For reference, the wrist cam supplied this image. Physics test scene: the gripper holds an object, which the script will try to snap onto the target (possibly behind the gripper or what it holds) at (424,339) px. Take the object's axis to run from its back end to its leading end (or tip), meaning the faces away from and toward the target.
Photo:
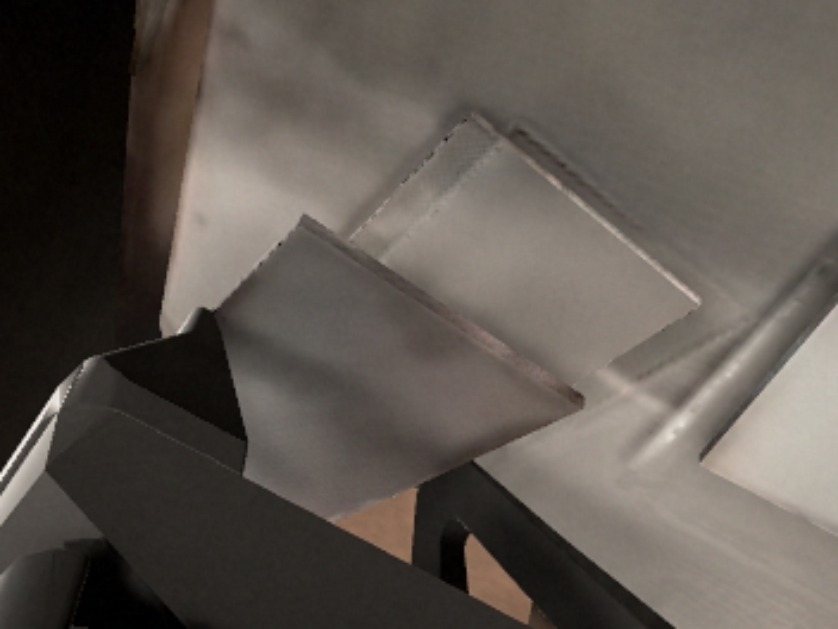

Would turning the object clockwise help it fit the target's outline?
No.
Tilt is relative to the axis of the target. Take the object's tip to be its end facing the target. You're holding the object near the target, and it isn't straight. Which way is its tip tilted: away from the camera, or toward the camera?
toward
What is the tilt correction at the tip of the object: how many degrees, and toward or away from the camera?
8° away from the camera
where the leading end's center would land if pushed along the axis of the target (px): (353, 315)
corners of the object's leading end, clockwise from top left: (303, 212), (584, 396), (290, 535), (102, 423)
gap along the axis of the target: 34 mm
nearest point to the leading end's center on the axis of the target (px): (375, 444)
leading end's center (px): (295, 412)
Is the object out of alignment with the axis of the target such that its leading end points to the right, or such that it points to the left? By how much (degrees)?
left, 9°
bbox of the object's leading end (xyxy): [102, 212, 584, 535]
